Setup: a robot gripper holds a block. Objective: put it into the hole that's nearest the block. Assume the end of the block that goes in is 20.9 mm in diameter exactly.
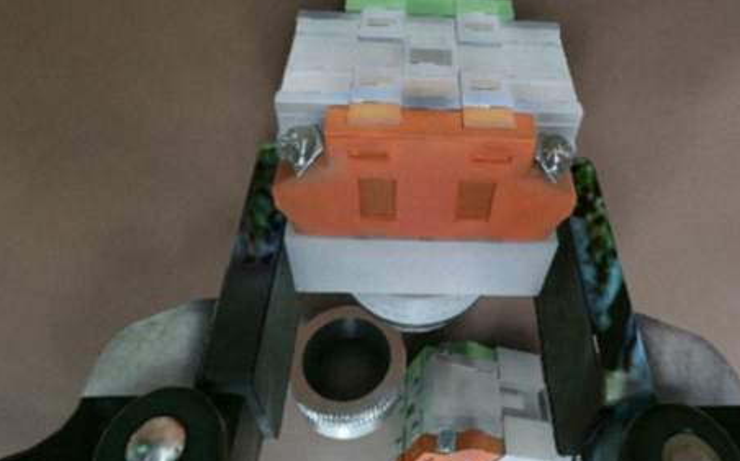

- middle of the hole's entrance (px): [346, 357]
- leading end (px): [414, 282]
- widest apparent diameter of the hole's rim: 91 px
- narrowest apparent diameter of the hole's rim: 82 px
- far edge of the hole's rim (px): [347, 317]
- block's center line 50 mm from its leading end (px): [428, 86]
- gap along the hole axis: 38 mm
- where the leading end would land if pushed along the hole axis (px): [408, 370]
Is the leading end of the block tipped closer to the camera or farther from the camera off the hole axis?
farther
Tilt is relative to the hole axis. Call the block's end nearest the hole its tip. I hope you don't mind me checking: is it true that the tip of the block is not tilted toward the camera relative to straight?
Yes
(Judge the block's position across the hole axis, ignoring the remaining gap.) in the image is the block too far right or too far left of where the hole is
too far right
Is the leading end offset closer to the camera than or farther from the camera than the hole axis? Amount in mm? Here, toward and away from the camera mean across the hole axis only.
closer, 4 mm
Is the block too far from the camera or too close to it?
Too close to the camera, by 4 mm.
